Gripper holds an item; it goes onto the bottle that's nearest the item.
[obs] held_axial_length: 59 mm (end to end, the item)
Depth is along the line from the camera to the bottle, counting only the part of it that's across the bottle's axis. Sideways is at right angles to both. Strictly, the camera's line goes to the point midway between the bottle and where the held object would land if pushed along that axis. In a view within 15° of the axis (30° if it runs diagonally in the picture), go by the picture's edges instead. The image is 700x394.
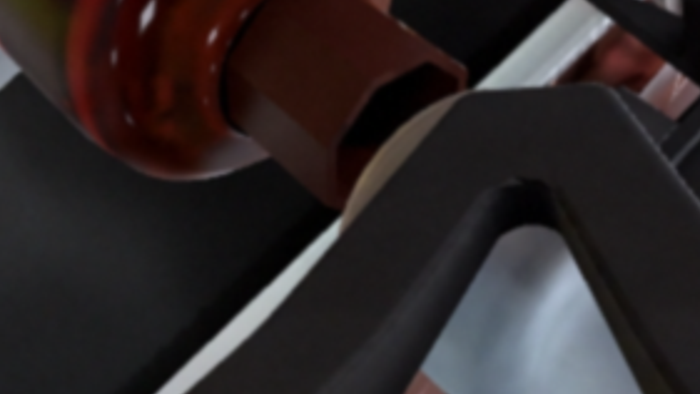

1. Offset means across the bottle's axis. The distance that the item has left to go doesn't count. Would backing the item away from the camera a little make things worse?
No
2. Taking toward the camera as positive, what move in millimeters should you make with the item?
-2 mm
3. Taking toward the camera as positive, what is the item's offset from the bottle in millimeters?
2 mm
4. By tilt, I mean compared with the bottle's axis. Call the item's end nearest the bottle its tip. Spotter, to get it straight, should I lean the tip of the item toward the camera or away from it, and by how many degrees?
Toward the camera, 9°
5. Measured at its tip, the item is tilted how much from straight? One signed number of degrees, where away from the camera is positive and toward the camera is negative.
+9°
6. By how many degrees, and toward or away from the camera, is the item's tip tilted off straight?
9 degrees, away from the camera.
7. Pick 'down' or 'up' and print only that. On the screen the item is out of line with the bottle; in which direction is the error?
down
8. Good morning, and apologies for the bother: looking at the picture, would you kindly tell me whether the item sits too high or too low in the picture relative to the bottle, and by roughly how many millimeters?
Too low, by 3 mm
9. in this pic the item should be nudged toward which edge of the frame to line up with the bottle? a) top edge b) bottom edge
a
